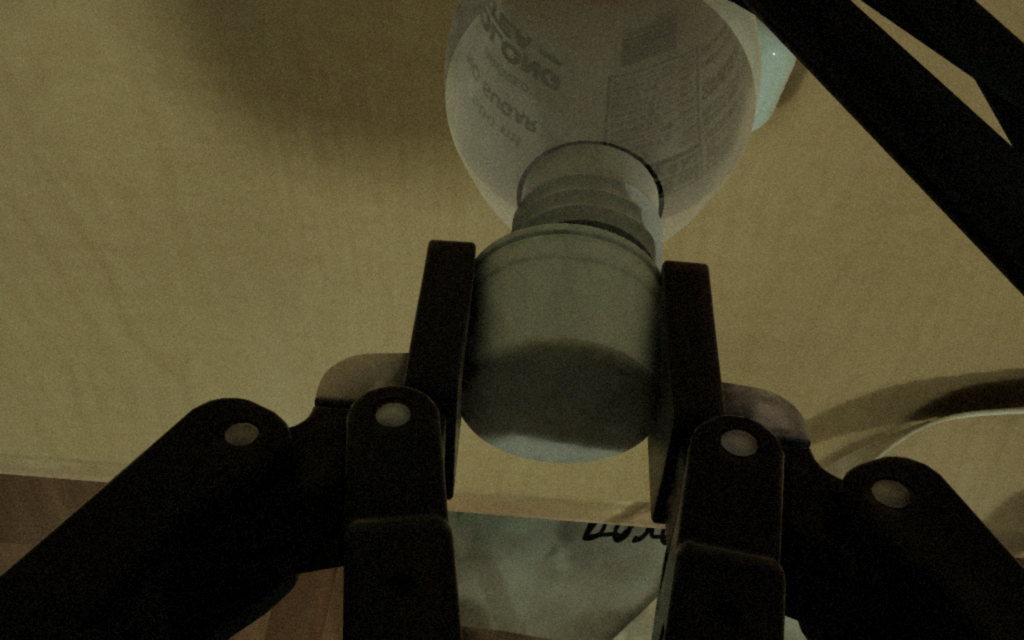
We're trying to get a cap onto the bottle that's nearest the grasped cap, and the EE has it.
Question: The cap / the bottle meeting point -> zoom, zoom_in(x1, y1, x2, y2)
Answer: zoom_in(380, 80, 810, 510)
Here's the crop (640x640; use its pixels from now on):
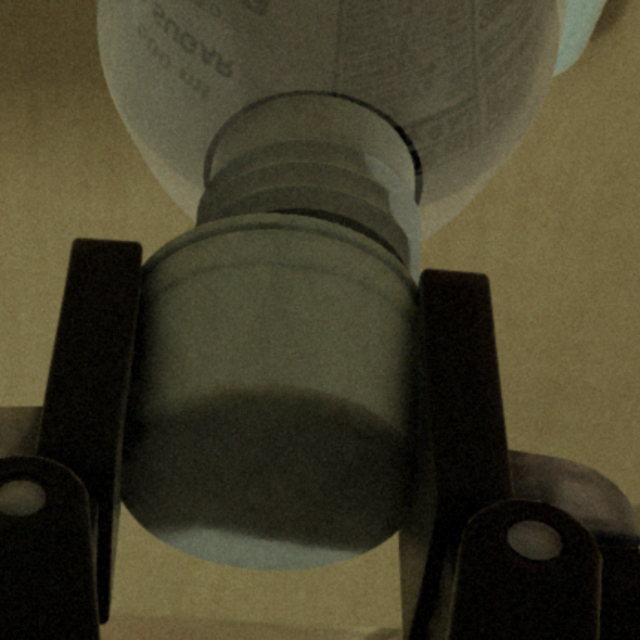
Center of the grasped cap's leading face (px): (275, 316)
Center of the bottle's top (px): (302, 293)
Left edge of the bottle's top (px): (192, 283)
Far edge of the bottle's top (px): (294, 371)
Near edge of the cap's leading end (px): (285, 211)
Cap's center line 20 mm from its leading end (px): (267, 464)
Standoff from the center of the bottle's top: 9.4 mm
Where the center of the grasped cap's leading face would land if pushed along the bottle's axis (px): (281, 259)
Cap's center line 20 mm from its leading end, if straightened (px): (261, 450)
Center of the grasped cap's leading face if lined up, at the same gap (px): (297, 350)
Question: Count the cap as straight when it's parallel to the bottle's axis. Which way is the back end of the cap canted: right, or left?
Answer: It's canted right.
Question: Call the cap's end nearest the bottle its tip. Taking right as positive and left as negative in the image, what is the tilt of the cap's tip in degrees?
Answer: -2°
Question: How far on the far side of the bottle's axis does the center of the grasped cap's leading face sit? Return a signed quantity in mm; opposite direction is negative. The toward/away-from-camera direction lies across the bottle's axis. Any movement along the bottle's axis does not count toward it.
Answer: -4.8
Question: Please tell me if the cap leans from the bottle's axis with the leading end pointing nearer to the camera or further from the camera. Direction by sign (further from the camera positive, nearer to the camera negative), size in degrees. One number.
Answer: -6
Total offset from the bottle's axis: 5.5 mm
